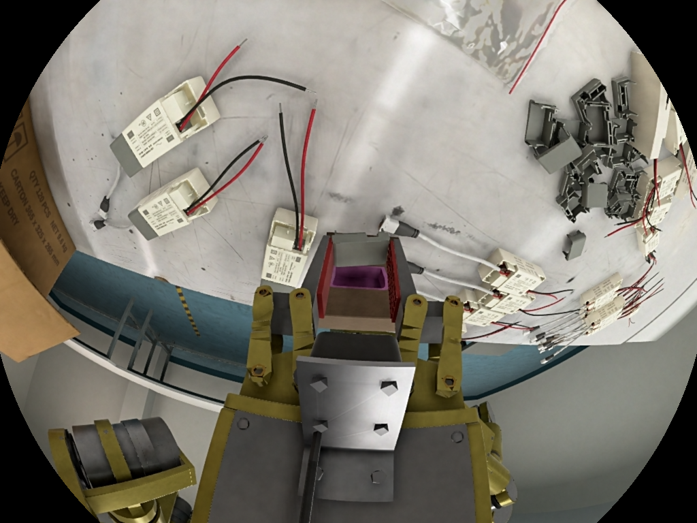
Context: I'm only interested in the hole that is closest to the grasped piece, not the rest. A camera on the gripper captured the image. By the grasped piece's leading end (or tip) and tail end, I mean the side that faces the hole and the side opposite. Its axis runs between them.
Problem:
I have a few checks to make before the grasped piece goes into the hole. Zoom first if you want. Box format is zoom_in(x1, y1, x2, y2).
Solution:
zoom_in(310, 210, 410, 310)
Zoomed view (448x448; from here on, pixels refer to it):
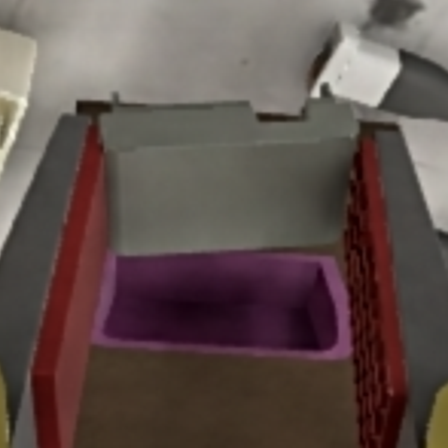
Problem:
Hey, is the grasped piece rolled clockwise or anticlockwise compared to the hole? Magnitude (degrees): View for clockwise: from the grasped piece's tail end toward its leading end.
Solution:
Anticlockwise, 6°
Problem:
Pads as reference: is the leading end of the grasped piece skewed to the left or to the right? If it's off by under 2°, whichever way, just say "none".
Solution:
none
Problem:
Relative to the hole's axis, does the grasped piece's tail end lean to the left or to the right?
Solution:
Left
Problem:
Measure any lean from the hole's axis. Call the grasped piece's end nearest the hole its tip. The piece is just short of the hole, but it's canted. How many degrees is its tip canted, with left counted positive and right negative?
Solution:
-4°
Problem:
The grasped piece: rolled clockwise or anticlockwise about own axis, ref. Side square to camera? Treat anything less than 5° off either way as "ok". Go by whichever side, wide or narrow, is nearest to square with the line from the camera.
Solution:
Anticlockwise
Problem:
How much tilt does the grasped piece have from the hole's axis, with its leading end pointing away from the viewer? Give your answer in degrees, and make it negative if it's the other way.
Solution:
1
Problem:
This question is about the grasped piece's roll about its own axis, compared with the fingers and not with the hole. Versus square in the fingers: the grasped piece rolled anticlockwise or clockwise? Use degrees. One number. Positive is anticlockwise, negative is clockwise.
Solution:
8
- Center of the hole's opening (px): (219, 299)
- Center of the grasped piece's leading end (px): (221, 213)
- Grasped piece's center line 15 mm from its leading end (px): (224, 151)
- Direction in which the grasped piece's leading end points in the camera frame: [0.00, 0.66, 0.75]
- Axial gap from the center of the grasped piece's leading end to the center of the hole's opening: 0.0231 m
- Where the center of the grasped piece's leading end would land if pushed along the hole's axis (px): (208, 297)
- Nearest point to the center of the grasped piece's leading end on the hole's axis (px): (233, 215)
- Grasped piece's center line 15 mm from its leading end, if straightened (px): (231, 150)
